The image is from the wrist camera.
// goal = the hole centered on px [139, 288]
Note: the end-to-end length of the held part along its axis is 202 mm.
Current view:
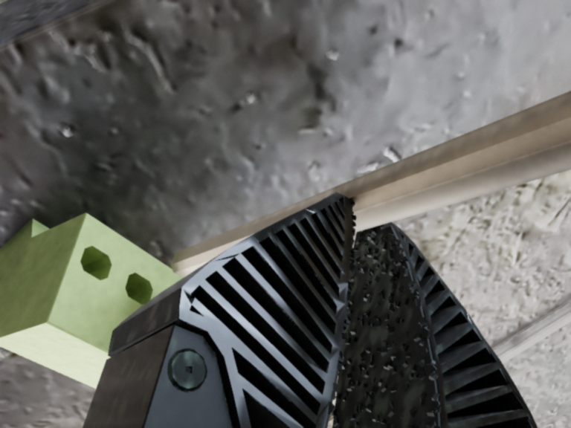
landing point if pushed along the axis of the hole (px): (149, 277)
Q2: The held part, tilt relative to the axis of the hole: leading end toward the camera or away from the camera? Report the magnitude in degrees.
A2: 26 degrees away
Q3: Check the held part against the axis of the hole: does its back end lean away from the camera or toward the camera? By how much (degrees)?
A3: 26 degrees toward
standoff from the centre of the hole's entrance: 18.5 mm
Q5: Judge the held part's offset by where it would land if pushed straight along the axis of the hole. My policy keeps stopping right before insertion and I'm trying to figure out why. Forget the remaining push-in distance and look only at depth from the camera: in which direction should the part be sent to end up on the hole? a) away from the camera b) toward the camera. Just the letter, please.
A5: b
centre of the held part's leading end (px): (186, 265)
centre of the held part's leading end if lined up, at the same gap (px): (176, 276)
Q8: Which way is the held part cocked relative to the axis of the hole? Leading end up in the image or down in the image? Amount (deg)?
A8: 0 degrees
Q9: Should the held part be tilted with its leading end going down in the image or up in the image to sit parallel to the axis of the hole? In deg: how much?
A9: 0 degrees
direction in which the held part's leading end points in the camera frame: [-0.50, 0.20, 0.85]
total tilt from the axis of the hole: 26 degrees
